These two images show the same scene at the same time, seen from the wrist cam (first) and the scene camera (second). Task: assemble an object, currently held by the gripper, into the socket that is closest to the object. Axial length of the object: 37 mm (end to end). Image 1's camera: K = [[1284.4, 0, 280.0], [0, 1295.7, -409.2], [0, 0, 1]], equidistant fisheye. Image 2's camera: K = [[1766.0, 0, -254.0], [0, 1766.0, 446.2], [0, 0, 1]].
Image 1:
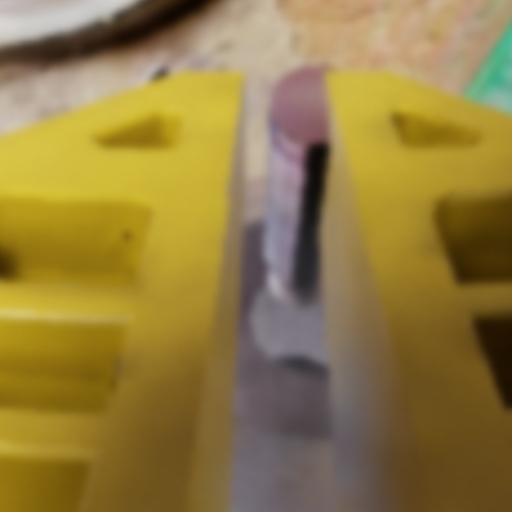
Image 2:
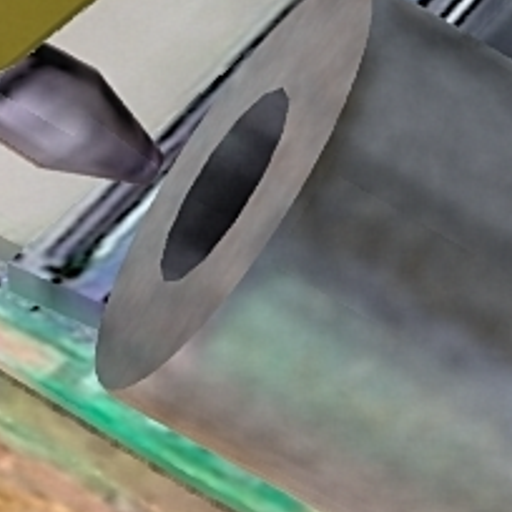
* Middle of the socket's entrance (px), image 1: (313, 319)
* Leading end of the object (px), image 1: (300, 301)
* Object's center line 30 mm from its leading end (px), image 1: (313, 149)
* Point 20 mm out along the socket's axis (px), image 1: (338, 219)
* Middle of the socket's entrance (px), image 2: (222, 185)
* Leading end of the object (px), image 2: (153, 169)
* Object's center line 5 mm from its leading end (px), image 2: (75, 123)
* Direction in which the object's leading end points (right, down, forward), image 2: [0.87, 0.45, 0.19]
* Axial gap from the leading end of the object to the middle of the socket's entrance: 4.0 mm
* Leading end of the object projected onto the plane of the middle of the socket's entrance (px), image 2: (217, 205)
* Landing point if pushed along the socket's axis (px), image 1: (296, 319)

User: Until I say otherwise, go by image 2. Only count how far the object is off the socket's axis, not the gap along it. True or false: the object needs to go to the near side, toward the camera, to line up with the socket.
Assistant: False

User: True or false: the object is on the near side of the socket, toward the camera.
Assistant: True

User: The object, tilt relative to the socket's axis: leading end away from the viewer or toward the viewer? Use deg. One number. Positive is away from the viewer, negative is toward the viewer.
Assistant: 5

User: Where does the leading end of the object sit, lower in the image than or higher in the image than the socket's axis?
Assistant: Lower
